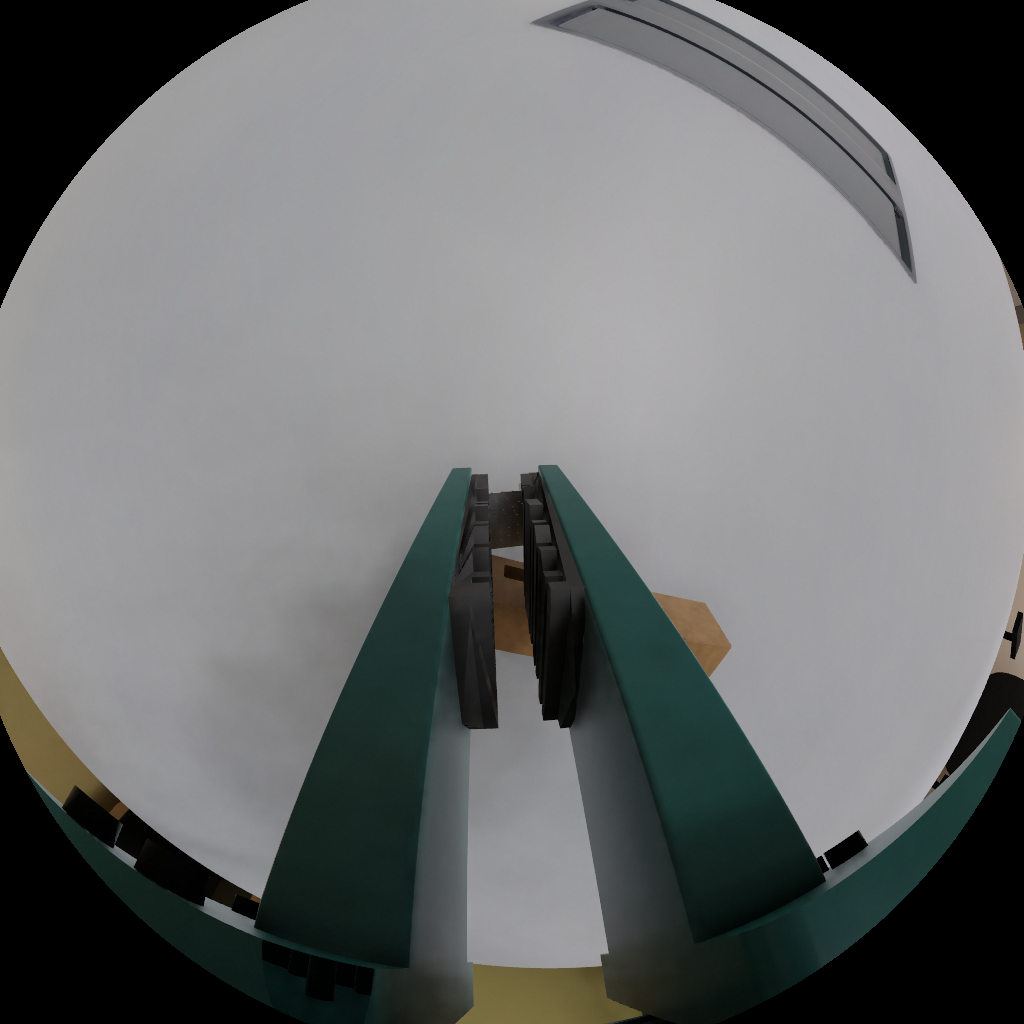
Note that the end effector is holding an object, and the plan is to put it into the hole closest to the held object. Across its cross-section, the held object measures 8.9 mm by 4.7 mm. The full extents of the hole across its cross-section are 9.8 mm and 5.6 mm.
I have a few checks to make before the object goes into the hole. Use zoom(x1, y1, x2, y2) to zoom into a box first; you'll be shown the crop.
zoom(430, 450, 590, 610)
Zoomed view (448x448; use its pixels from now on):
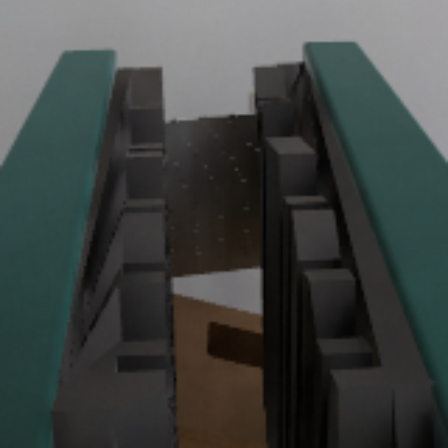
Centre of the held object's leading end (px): [207, 259]
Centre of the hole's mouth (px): [262, 350]
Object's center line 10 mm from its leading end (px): [204, 148]
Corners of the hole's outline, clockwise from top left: [208, 320], [313, 346], [317, 381], [206, 355]
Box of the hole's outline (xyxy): [206, 320, 317, 381]
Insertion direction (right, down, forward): [-0.27, 0.88, 0.39]
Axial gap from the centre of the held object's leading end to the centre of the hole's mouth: 7.9 mm
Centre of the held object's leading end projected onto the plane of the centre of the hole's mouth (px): [183, 336]
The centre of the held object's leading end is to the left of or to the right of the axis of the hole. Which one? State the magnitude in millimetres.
6.8 mm left
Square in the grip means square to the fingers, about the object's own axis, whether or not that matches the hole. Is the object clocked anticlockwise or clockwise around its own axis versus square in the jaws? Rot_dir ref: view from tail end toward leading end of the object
Anticlockwise
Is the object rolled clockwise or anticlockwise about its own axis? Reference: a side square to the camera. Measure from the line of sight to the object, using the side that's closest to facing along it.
Anticlockwise
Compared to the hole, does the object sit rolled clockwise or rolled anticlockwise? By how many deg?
12.3 deg anticlockwise
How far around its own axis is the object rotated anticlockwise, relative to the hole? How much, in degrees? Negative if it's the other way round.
+12.3
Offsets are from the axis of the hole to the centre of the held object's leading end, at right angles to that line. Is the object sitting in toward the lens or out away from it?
in
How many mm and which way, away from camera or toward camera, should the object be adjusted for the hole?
1.8 mm away from the camera.
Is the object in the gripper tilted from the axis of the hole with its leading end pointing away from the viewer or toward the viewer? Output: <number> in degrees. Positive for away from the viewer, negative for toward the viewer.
+3.7
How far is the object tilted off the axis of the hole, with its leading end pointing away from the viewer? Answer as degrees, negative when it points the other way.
+3.7
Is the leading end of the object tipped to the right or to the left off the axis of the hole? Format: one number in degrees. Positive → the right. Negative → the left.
+16.3
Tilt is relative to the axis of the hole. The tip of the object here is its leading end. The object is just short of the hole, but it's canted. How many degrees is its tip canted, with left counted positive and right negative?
-16.3°
